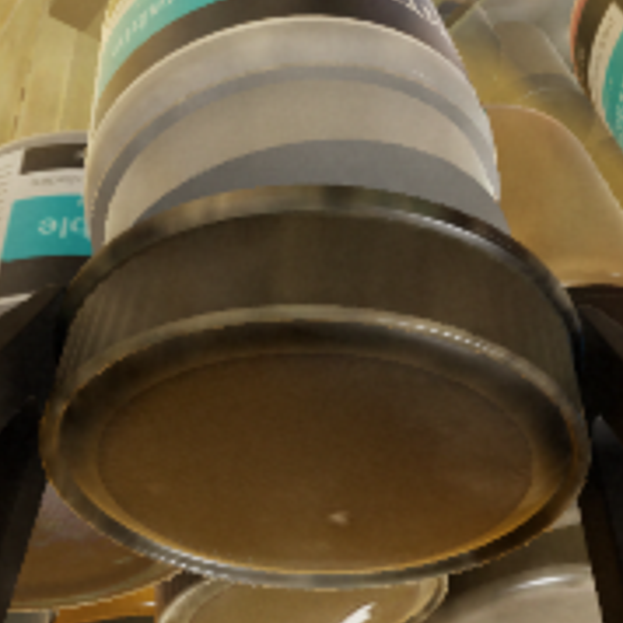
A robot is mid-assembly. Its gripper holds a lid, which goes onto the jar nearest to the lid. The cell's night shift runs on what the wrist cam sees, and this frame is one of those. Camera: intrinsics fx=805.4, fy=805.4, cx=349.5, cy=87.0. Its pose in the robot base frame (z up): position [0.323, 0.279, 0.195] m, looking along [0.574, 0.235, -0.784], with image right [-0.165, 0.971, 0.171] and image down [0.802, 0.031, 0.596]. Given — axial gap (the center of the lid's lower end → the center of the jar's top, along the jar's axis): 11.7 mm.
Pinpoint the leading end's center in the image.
(320, 368)

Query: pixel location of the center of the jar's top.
(314, 295)

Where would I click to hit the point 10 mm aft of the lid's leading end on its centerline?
(317, 438)

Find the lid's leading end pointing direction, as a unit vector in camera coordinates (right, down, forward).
[0.01, -0.61, 0.79]

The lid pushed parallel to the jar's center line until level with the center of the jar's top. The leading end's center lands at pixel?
(309, 300)

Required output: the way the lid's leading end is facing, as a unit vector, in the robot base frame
[-0.04, 0.17, -0.98]

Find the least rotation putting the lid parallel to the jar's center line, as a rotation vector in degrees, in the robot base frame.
[-10, -2, 0]

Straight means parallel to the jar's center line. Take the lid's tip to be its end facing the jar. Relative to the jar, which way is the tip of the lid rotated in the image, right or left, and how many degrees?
Right, 10 degrees

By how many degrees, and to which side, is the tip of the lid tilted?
10° to the right

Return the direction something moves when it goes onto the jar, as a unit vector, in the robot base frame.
[0.00, 0.00, -1.00]
